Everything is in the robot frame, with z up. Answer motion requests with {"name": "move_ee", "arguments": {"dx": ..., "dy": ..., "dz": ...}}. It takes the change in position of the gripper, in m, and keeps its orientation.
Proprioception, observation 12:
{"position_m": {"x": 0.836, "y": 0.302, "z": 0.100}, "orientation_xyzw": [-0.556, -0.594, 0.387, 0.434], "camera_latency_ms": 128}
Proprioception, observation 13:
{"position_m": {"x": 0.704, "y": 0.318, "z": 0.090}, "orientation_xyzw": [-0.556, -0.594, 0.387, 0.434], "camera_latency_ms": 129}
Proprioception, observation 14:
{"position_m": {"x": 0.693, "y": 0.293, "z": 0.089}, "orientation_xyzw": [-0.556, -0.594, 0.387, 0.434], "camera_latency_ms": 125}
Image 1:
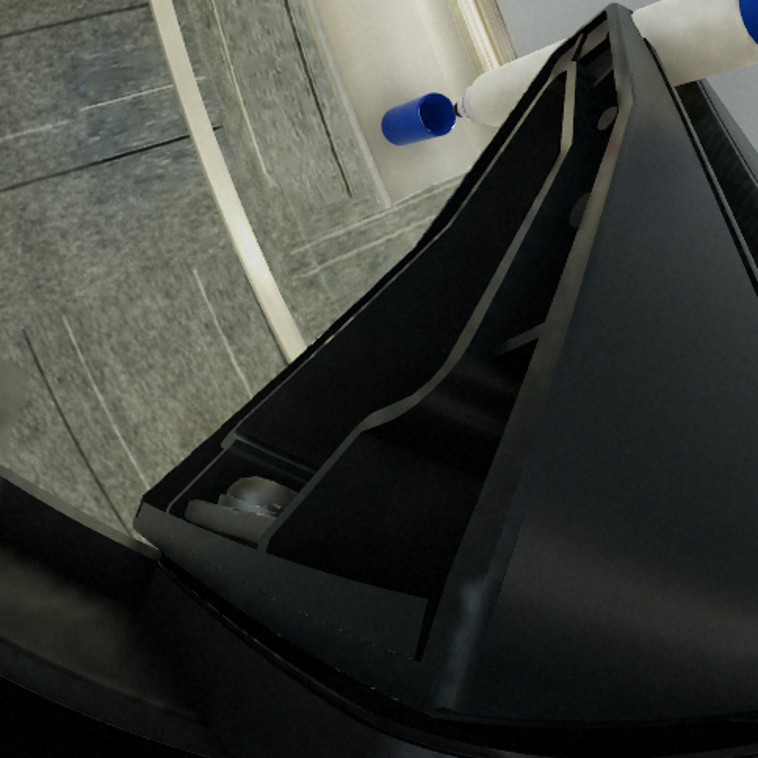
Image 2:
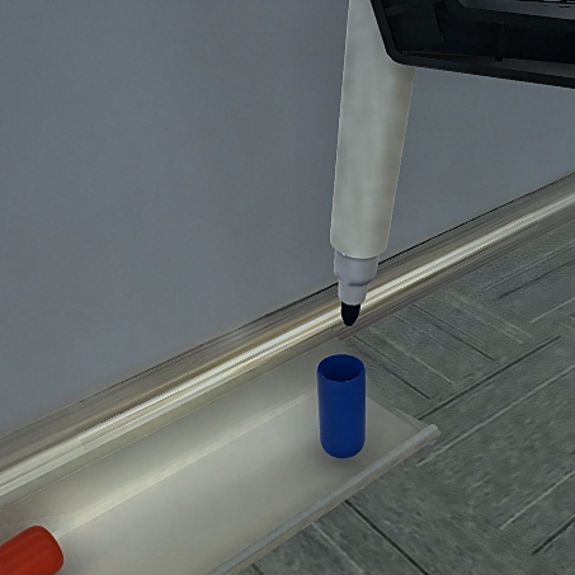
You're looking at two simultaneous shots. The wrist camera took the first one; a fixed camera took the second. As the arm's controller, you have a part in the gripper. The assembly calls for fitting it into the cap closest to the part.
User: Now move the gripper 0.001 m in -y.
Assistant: {"name": "move_ee", "arguments": {"dx": 0.000, "dy": -0.001, "dz": 0.000}}
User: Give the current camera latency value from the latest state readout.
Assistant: 125 ms
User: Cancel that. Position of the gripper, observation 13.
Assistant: {"x": 0.704, "y": 0.318, "z": 0.090}
